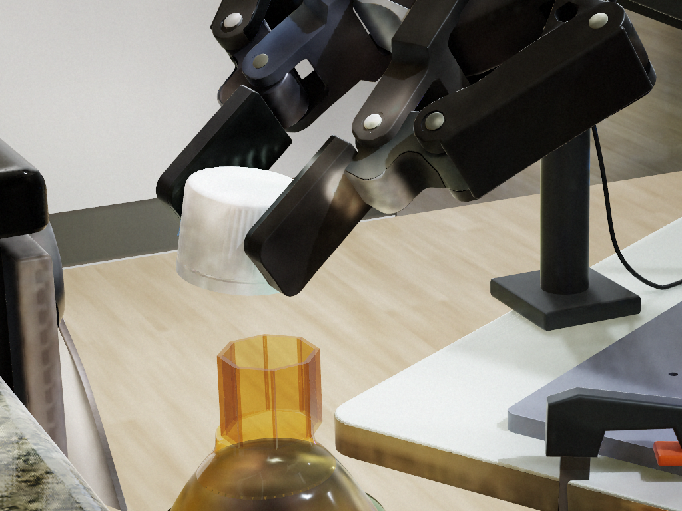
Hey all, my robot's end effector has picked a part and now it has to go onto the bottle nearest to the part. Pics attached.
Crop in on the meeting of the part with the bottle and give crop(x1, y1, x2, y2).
crop(30, 130, 350, 450)
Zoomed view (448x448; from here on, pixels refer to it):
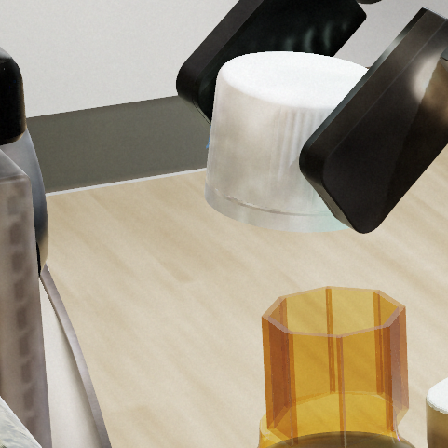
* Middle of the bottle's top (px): (333, 311)
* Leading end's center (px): (289, 201)
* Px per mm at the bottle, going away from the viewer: 2.0
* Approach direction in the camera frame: [0.03, 0.95, 0.32]
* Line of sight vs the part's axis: 69 degrees
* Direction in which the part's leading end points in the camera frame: [-0.11, 0.93, 0.34]
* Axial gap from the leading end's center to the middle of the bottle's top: 21.4 mm
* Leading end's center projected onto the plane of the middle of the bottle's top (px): (294, 309)
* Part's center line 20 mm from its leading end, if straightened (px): (284, 97)
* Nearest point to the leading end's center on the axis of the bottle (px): (328, 203)
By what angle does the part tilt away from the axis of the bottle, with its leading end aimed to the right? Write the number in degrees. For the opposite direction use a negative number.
-8
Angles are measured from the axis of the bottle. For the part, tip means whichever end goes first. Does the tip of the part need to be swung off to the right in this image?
Yes.
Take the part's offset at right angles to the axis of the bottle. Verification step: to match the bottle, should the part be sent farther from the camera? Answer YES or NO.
NO
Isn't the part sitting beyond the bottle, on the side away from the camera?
Yes
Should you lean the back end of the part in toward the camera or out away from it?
away
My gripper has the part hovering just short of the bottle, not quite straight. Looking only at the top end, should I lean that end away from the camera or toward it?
Away from the camera.
